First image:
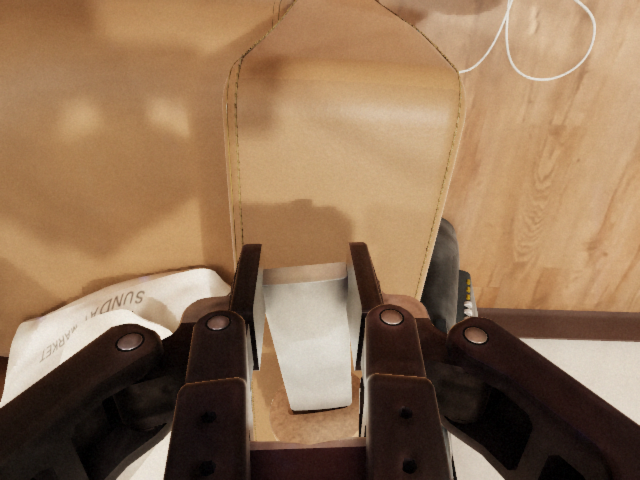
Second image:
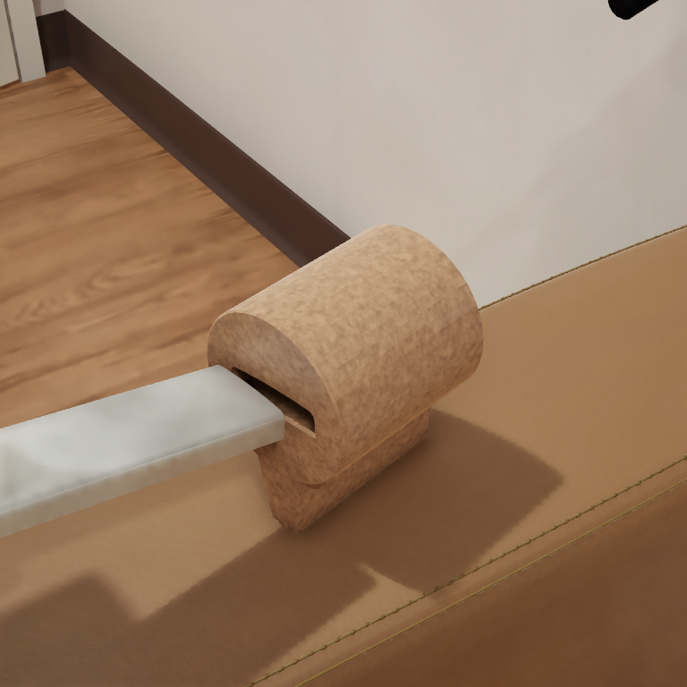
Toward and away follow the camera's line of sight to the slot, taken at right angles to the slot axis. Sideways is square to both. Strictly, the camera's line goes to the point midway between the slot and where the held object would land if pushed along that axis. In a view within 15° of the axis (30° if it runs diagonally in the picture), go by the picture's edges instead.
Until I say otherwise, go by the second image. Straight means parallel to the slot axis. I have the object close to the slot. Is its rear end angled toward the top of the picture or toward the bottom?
Top
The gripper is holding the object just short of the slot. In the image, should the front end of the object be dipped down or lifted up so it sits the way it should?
up
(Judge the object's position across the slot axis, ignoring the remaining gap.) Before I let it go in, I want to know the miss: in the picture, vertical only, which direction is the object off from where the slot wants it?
Up
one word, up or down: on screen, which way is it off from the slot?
up
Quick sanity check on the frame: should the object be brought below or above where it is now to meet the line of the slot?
Below
